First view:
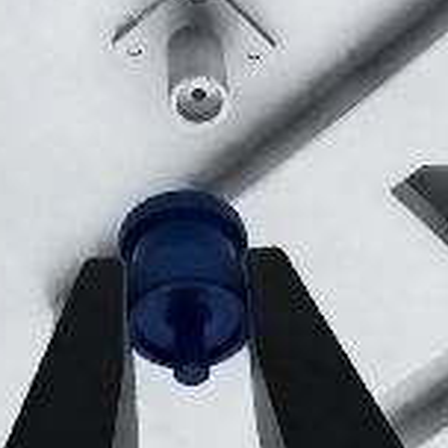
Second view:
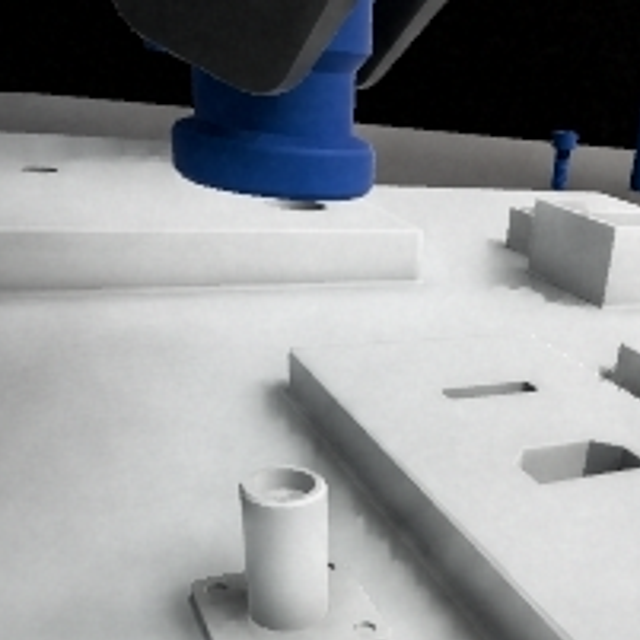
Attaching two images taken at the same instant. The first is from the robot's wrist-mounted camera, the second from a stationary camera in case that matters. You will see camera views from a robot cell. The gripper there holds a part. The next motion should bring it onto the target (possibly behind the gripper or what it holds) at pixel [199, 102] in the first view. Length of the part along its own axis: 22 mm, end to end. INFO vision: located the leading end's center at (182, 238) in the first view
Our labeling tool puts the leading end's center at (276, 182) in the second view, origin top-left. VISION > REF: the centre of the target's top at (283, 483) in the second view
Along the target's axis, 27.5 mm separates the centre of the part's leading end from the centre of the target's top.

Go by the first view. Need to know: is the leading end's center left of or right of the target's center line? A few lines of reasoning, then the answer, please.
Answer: Leading end at (182, 238), target at (199, 102)
Gap along the axis ≈ 27.5 mm
Pushed straight on, it lands at (175, 116)
Its miss has a component of 24.3 px left
Scale that way ≈ 7.53 px/mm
Offset = 24.3 / 7.53 = 3.2 mm
Final answer: Left
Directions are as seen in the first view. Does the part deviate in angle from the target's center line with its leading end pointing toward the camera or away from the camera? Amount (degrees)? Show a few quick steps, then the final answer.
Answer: Leading end at (182, 238)
20 mm back along its center line: (191, 361)
If it were straight, that would be at (190, 357)
The difference has a component of 3.8 px away from the camera
At about 7.27 px/mm, that's 3.8 / 7.27 = 0.5 mm
Its back end leans asin(0.5 / 20) = 1° that way, so its leading end points toward the camera
Final answer: 1° toward
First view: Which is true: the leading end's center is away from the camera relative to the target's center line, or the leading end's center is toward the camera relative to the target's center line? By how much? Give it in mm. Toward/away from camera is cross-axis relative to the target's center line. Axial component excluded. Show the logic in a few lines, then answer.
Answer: The first view: leading end at (182, 238), target at (199, 102)
The second view: leading end at (276, 182), target at (283, 483)
Let g be the gap along the axis, d the offset away from the first view's camera, and s the offset to the right in the first view
s ≈ -3.2 mm
In the first view it looks 15.3 mm out along the axis: 0.5 g + 0.87 d + 0.02 s = 15.3
In the second view it looks 22.7 mm out along the axis: 0.89 g - 0.18 d + 0.42 s = 22.7
Solving: g = 27.4 mm, d = 1.9 mm
Final answer: 1.9 mm away
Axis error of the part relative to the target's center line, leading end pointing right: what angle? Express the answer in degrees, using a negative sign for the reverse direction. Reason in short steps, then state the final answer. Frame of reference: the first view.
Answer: Leading end at (182, 238)
20 mm back along its center line: (191, 361)
If it were straight, that would be at (190, 357)
The difference has a component of 0.4 px right
At about 10.2 px/mm, that's 0.4 / 10.2 = 0.0 mm
Its back end leans asin(0.0 / 20) = 0° that way
Final answer: 0
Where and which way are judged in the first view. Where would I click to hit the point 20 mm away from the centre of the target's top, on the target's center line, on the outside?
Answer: (206, 186)
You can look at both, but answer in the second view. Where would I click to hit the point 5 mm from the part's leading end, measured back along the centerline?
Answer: (275, 106)
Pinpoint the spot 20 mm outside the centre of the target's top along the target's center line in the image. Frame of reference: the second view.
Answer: (274, 271)
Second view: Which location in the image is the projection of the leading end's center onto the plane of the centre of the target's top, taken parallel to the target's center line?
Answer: (289, 501)
